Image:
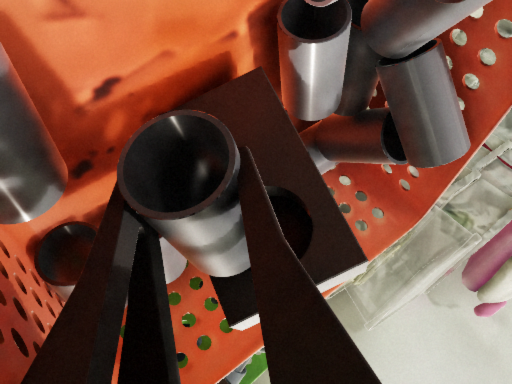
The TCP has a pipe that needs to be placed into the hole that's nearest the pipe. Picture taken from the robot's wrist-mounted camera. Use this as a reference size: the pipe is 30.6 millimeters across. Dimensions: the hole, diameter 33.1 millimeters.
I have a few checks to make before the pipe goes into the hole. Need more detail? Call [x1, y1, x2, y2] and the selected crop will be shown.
[70, 90, 360, 380]
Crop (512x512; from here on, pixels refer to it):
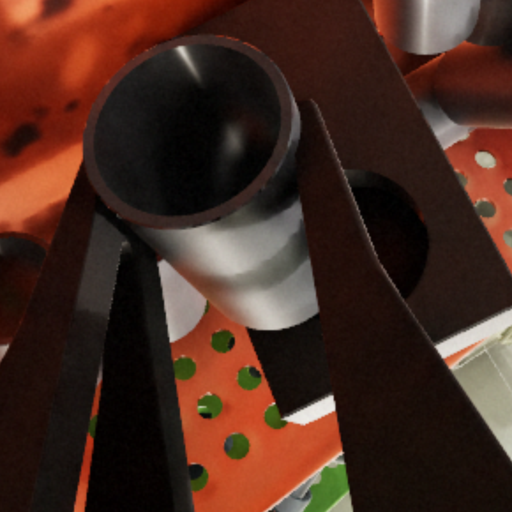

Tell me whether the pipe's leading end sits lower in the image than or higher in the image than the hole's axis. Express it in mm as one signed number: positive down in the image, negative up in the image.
+3.1

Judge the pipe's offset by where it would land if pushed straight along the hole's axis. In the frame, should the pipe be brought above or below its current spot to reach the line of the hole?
Above

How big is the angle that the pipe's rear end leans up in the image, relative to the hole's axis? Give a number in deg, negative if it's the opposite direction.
+5

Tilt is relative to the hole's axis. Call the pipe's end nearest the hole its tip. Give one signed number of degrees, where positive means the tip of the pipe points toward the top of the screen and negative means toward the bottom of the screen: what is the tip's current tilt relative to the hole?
-5

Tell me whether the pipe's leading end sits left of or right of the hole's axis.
left

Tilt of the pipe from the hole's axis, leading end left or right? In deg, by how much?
left, 1 degree
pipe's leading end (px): [273, 255]
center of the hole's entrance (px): [347, 244]
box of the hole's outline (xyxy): [270, 169, 427, 324]
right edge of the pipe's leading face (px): [348, 252]
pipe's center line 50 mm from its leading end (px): [197, 142]
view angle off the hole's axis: 17 degrees
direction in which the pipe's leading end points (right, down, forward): [0.16, 0.41, 0.90]
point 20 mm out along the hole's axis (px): [330, 216]
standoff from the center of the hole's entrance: 5.9 mm
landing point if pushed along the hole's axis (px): [280, 262]
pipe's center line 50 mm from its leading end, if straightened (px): [188, 169]
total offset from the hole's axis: 14.6 mm
